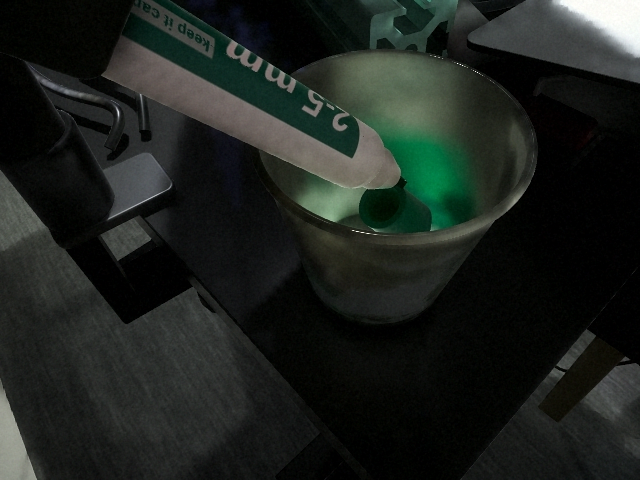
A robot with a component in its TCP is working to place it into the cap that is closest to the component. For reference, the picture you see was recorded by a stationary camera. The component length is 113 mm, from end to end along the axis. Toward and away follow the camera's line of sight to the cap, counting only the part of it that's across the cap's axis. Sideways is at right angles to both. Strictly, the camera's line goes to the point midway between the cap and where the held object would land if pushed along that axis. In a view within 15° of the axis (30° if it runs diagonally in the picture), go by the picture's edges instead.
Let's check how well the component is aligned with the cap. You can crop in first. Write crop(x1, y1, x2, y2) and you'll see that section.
crop(330, 90, 490, 250)
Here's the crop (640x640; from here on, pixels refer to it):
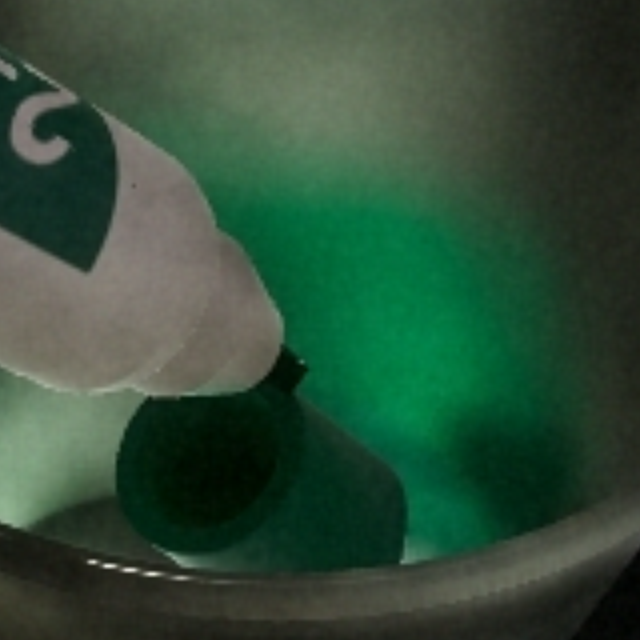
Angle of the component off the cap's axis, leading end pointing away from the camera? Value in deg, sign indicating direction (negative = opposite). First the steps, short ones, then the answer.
Leading end at x=289, y=370
20 mm back along its center line: x=116, y=275
If it were straight, that would be at x=166, y=249
The difference has a component of 23.1 px further from the camera
At about 11.82 px/mm, that's 23.1 / 11.82 = 2.0 mm
Its rear end leans asin(2.0 / 20) = 6° that way, so its leading end points nearer to the camera
Answer: -6
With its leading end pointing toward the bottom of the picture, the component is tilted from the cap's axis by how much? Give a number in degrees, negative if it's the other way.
-10
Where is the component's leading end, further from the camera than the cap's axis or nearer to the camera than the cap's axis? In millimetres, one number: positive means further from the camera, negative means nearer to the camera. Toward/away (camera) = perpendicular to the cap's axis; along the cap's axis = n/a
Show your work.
Leading end at x=289, y=370, cap at x=206, y=454
Gap along the axis ≈ 6.1 mm
Pushed straight in, it lands at x=321, y=401
Its miss has a component of 50.0 px nearer to the camera
Scale that way ≈ 10.87 px/mm
Offset = 50.0 / 10.87 = 4.6 mm
Answer: -4.6
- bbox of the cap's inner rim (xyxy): [135, 381, 279, 529]
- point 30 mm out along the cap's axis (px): x=6, y=291
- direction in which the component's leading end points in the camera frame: [0.69, 0.23, 0.69]
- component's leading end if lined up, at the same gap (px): x=170, y=425
